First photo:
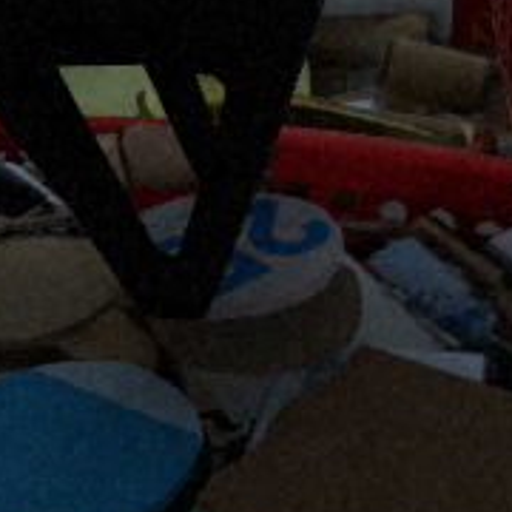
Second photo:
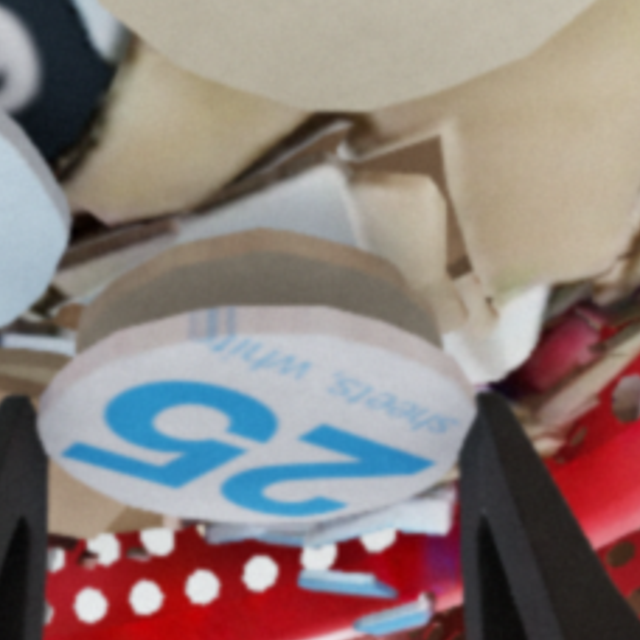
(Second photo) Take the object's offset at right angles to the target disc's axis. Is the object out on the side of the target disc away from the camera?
No
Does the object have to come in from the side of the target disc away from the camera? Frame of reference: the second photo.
No
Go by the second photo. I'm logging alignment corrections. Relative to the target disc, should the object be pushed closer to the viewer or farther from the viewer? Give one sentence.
It should be pushed farther from the viewer.
